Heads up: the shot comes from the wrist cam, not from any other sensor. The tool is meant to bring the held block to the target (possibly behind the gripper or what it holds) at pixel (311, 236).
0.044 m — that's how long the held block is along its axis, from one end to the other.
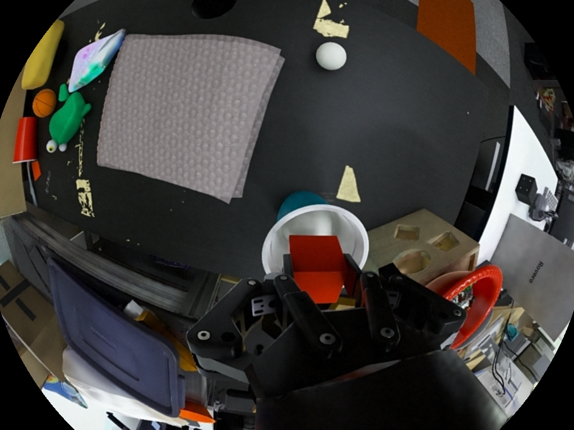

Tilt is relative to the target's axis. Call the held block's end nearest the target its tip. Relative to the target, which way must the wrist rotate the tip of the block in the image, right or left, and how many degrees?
Left, 5 degrees

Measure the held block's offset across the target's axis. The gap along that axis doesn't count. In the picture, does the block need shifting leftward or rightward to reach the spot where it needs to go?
It needs shifting rightward.

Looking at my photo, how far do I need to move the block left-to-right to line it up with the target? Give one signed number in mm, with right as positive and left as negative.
+5.6 mm

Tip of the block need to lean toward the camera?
No
